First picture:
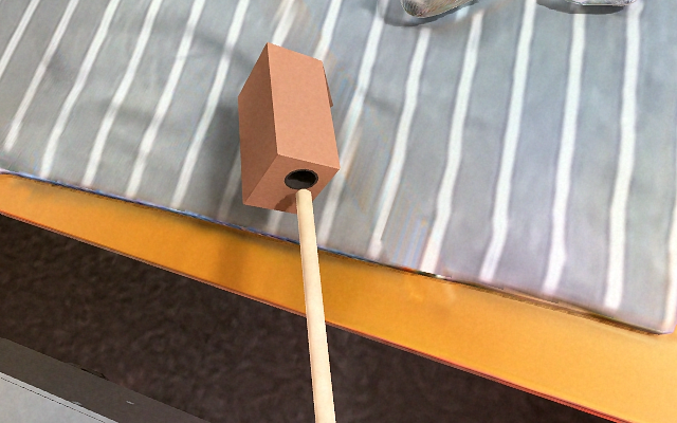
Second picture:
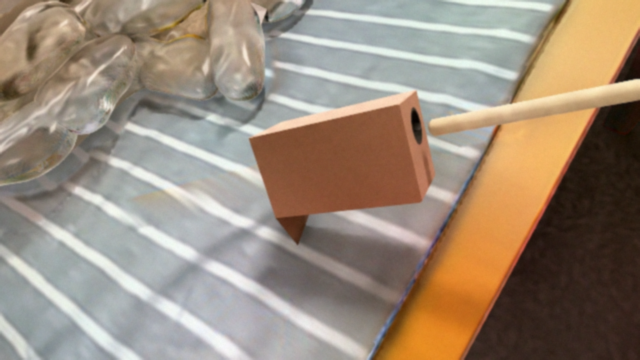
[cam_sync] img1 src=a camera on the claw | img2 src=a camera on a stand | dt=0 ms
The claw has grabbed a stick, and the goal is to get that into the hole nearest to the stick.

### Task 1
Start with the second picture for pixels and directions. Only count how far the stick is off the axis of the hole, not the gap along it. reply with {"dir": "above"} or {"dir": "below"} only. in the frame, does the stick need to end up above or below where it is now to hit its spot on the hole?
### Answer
{"dir": "above"}
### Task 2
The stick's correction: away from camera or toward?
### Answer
Toward the camera.
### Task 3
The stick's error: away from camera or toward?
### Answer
Away from the camera.
